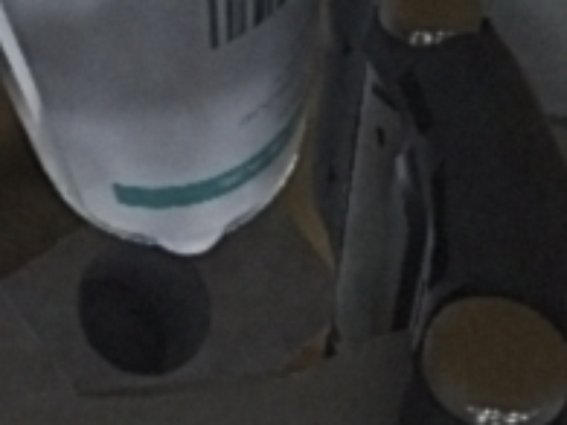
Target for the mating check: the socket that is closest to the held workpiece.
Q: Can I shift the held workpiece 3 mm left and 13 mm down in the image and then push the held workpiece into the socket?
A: Not yet. Swing the held workpiece's back end 22.4° right and 3.8° up in the image, pivoting on its leading end. Then make that move, and push it straight in.
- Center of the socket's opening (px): [145, 305]
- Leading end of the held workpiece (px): [187, 217]
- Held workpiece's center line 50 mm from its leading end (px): [171, 114]
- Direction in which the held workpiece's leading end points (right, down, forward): [0.01, 0.43, 0.90]
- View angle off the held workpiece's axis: 17.7°
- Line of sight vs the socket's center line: 23.9°
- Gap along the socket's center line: 15 mm
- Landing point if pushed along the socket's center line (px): [161, 242]
